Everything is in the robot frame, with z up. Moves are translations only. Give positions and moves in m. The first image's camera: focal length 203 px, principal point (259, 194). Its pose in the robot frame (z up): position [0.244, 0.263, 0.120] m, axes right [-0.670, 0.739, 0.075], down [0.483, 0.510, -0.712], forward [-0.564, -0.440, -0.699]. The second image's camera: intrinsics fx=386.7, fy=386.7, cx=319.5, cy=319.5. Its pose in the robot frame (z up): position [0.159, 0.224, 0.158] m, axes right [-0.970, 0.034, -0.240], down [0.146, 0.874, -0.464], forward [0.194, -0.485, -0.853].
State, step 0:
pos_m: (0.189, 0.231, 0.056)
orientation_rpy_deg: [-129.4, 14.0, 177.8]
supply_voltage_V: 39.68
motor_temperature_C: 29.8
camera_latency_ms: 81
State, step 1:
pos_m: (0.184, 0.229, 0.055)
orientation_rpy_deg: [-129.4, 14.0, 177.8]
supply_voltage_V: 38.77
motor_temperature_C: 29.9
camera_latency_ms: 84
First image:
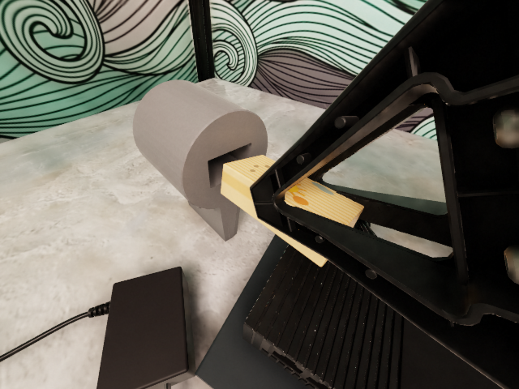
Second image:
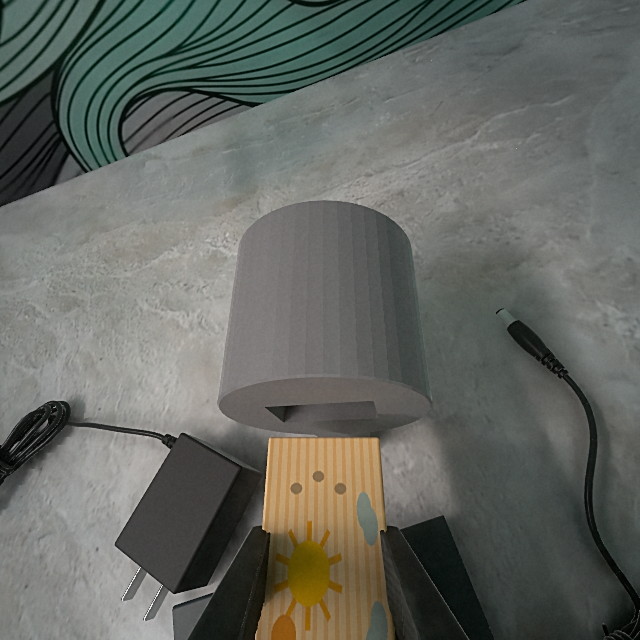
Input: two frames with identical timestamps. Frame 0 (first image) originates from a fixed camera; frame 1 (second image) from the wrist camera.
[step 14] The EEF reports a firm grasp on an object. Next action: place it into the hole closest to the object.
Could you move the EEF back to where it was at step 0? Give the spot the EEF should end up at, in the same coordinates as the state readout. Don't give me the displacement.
(0.189, 0.231, 0.056)

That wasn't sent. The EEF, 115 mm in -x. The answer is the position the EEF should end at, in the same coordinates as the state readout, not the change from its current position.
(0.069, 0.229, 0.055)
